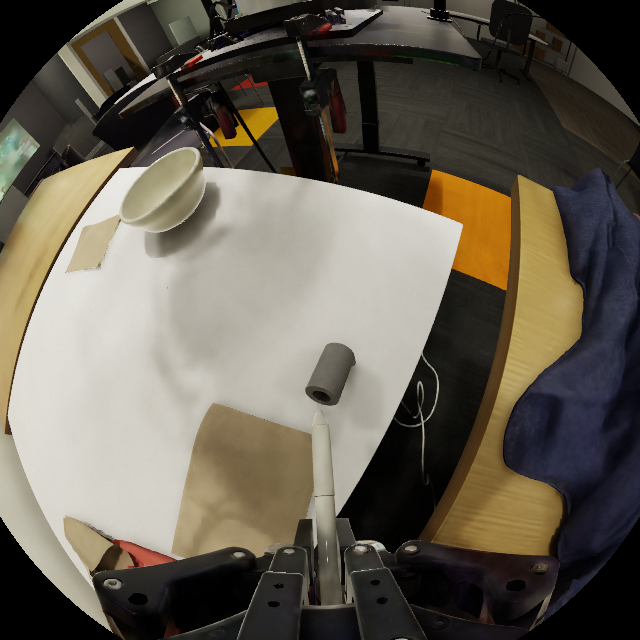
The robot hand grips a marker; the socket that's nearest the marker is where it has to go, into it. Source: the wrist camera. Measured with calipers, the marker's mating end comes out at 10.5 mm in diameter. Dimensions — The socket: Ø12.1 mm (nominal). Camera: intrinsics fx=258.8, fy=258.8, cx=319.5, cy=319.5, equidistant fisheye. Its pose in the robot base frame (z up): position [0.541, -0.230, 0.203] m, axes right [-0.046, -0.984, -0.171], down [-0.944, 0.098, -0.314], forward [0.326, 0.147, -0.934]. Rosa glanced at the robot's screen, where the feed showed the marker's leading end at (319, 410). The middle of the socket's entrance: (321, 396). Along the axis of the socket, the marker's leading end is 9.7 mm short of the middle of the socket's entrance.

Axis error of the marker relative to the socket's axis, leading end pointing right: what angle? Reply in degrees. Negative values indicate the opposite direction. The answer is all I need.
-23
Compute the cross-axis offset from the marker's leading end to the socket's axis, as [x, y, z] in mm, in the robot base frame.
[1.0, 2.1, 0.4]
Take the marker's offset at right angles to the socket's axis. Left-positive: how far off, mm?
-2 mm
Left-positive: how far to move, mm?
2 mm
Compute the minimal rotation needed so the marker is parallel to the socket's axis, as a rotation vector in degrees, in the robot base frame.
[-10, 4, -21]
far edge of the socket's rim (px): (319, 400)
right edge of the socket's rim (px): (330, 400)
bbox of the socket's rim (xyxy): [312, 390, 330, 401]
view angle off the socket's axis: 63°
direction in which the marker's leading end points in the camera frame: [-0.05, -0.71, 0.71]
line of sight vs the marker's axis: 65°
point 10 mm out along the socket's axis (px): (315, 409)
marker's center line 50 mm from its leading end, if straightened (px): (286, 486)
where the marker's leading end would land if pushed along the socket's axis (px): (324, 397)
